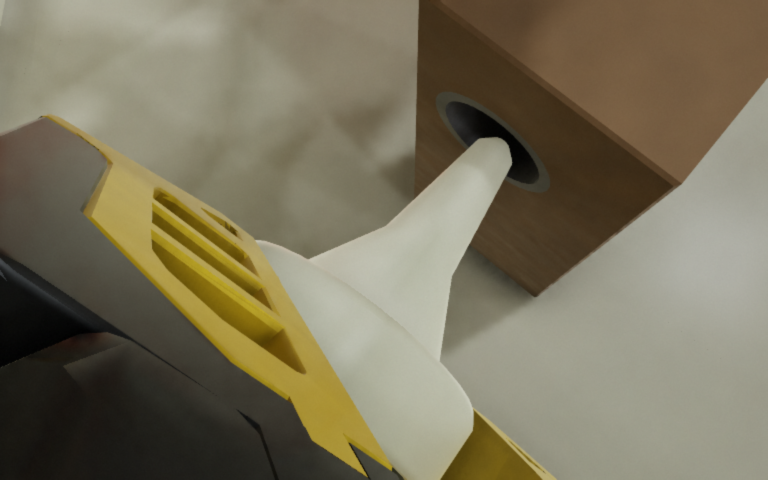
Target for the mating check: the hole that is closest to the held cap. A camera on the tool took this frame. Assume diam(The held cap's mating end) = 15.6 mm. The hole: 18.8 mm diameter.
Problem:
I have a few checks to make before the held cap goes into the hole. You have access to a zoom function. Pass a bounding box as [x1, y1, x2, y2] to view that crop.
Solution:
[290, 30, 700, 440]
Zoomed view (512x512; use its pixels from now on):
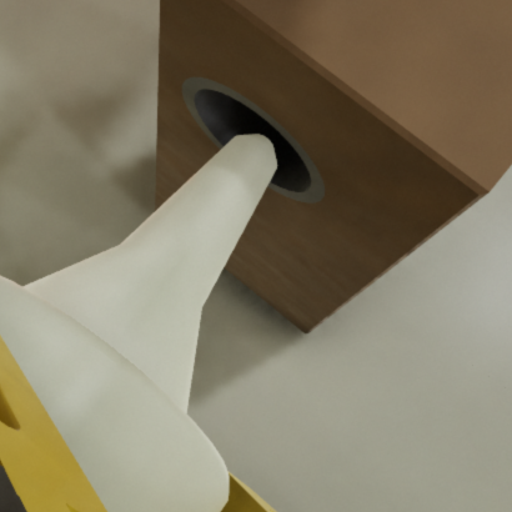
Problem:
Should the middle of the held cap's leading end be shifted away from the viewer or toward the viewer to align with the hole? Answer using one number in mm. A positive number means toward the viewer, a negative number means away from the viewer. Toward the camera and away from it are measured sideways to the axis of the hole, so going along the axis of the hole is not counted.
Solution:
-4.7
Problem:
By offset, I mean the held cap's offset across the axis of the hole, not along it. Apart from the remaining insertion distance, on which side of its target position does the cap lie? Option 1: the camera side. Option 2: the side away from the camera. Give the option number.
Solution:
1
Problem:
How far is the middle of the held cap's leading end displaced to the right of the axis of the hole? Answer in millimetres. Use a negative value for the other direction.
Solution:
1.2
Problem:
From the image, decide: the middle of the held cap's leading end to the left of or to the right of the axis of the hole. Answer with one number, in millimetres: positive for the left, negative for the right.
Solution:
-1.2
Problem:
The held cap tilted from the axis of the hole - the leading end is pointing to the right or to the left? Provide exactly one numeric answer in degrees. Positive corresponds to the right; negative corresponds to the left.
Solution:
-3
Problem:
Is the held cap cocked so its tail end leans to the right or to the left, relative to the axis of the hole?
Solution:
right
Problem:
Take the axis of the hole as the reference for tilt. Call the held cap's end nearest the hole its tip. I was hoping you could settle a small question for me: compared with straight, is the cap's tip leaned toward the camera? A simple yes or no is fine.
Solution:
No
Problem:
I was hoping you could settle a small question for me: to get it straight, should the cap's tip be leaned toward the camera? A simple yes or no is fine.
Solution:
Yes
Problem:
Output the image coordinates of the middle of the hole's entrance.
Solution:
[251, 142]
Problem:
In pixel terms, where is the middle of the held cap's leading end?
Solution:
[263, 142]
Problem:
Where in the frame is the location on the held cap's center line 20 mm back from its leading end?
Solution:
[170, 264]
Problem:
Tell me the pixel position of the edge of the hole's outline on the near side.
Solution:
[267, 122]
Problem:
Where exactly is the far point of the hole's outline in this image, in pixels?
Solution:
[237, 159]
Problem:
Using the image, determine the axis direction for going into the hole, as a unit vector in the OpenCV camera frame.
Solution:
[0.65, -0.75, 0.13]
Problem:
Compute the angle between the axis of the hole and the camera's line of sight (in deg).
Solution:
72 deg
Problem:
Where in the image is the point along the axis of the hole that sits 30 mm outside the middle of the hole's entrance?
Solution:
[97, 319]
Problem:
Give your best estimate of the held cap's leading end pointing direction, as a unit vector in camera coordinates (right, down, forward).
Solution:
[0.59, -0.74, 0.32]
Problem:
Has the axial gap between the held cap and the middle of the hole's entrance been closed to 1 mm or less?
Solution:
yes
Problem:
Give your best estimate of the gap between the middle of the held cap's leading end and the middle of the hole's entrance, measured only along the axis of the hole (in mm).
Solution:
0.7 mm
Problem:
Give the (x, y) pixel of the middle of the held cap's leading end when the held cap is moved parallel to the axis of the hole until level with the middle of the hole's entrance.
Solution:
[266, 138]
